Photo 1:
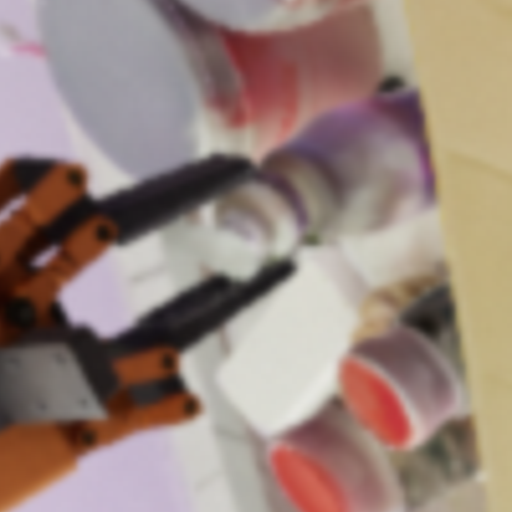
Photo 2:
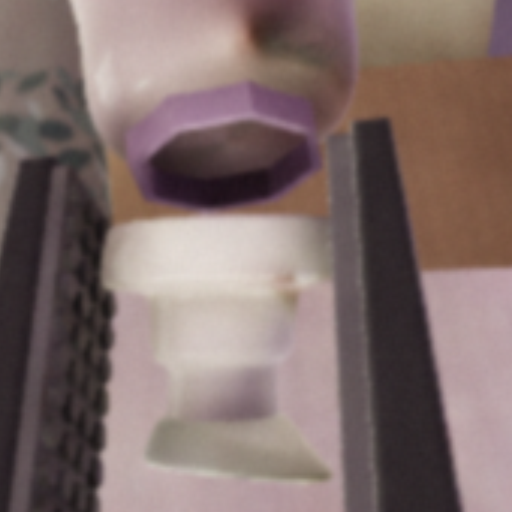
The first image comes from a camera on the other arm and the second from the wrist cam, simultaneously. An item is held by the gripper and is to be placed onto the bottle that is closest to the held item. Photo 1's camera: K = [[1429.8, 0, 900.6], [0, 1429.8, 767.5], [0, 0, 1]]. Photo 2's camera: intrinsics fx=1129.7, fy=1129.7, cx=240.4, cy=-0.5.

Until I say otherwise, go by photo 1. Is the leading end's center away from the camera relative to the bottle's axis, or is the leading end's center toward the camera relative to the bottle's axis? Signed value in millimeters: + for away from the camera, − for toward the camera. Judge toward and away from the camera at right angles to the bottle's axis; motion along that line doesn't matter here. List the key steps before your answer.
Photo 1: leading end at (258, 217), bottle at (273, 209)
Photo 2: leading end at (229, 223), bottle at (228, 167)
Let g be the gap along the axis, d the offset away from photo 1's camera, and s the offset downward in photo 1
s ≈ 0.6 mm
In photo 1 it looks 6.5 mm out along the axis: 0.78 g + 0.62 d = 6.5
In photo 2 it looks 7.0 mm out along the axis: 0.88 g - 0.43 d + 0.22 s = 7.0
Solving: g = 8.0 mm, d = 0.4 mm
=> +0.4
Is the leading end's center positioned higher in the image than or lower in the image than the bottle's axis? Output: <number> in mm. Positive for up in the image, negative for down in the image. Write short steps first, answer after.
Leading end at (258, 217), bottle at (273, 209)
Gap along the axis ≈ 8.0 mm
Pushed straight on, it lands at (273, 211)
Its miss has a component of 1.7 px down in the image
Scale that way ≈ 2.87 px/mm
Offset = 1.7 / 2.87 = 0.6 mm
=> -0.6
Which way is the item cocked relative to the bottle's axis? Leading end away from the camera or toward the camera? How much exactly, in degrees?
Away, 15°
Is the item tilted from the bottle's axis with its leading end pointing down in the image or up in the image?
Up
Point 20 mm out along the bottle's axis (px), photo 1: (235, 224)
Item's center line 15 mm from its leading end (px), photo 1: (242, 235)
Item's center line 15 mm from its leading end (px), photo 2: (232, 347)
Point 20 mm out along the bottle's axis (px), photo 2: (246, 313)
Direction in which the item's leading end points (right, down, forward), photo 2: [-0.03, -0.96, 0.29]
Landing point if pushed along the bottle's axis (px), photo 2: (223, 168)
